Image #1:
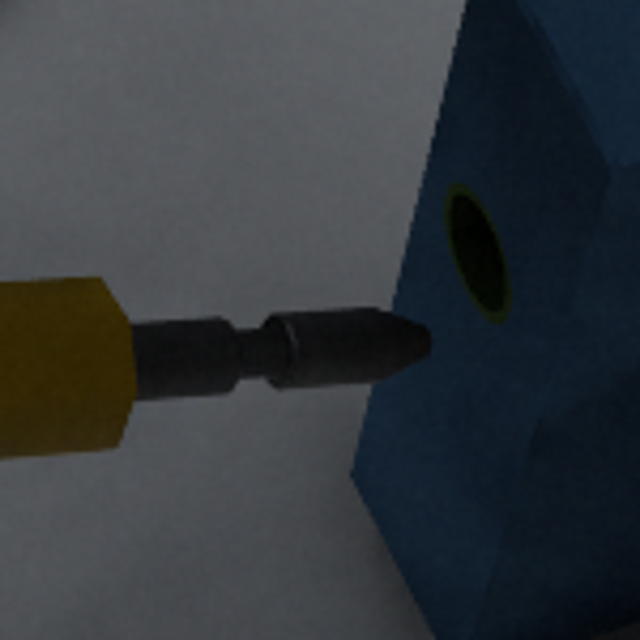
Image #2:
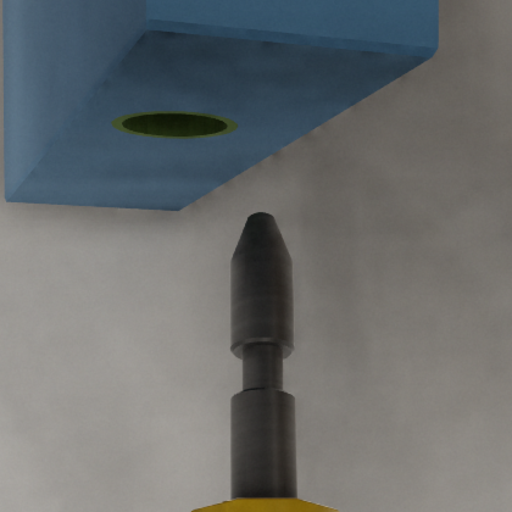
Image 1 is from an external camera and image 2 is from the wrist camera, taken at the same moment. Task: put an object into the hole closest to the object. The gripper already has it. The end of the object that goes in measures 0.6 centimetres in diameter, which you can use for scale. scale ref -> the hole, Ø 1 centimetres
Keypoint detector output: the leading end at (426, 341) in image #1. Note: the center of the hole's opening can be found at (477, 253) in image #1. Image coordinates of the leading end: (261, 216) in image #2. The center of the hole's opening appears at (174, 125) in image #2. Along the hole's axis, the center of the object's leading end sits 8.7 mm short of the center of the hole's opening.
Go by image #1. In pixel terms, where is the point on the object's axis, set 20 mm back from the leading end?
(204, 357)
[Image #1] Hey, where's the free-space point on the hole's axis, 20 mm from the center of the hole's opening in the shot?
(251, 327)
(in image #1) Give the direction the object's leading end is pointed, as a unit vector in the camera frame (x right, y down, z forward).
[0.83, -0.07, 0.55]
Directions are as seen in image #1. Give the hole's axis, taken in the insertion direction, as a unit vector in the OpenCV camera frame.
[0.89, -0.30, 0.35]
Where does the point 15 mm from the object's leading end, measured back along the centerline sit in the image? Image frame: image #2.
(262, 364)
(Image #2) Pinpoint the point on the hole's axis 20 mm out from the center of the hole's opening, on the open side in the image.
(175, 336)
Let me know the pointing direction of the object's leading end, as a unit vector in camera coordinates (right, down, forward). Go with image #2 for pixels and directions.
[-0.02, -0.96, 0.27]
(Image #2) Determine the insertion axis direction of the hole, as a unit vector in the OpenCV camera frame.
[0.00, -1.00, -0.04]
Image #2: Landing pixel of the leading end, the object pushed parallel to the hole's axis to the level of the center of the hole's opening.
(260, 124)
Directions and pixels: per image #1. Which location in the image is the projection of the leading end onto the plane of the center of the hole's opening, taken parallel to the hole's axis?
(524, 308)
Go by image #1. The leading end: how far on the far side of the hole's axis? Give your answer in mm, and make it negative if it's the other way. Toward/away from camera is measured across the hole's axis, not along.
-6.2
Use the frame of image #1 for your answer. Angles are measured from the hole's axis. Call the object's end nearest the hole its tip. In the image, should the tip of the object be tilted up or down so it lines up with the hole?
up
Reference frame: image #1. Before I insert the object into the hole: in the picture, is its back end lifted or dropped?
Lifted
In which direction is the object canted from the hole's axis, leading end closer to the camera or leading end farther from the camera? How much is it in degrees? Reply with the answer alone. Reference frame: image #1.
13 deg farther
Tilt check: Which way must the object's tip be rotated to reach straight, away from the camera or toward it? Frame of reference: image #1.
The tip must be rotated 13° toward the camera.
